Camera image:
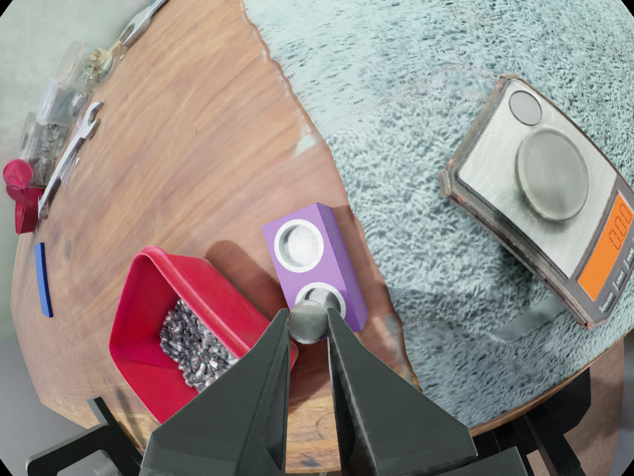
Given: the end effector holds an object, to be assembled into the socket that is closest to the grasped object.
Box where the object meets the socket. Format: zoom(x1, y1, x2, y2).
zoom(260, 250, 360, 350)
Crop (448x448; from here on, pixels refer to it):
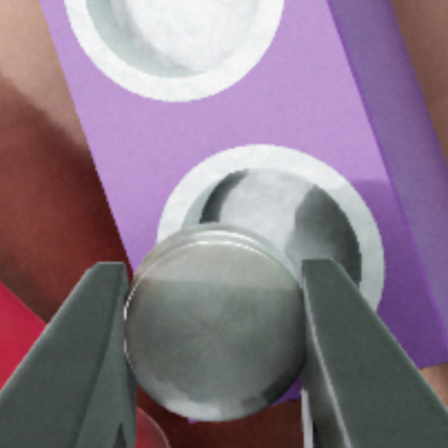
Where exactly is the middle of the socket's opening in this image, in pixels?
[267, 261]
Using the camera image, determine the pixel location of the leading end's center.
[216, 307]
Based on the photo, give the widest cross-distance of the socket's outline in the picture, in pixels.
191 px
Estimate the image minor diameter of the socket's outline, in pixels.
175 px
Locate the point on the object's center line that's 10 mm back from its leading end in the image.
[214, 330]
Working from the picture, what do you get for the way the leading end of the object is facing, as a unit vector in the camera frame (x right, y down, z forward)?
[-0.02, 0.10, 0.99]
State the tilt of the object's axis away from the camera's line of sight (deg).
11.7°
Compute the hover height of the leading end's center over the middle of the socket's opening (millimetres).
15.4 mm
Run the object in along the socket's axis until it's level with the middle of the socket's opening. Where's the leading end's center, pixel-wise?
[264, 265]
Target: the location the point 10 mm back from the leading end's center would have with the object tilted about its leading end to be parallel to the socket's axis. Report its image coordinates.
[178, 341]
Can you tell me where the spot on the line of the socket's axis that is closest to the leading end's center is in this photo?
[219, 303]
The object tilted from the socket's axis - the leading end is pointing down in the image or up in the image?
Down
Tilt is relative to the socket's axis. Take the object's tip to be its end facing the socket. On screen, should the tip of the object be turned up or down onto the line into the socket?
up
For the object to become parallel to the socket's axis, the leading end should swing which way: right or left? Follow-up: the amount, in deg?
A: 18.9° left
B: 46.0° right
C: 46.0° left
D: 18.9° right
D
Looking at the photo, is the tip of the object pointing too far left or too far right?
It's pointing too far left.
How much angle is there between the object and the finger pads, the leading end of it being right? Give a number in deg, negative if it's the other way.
0.3
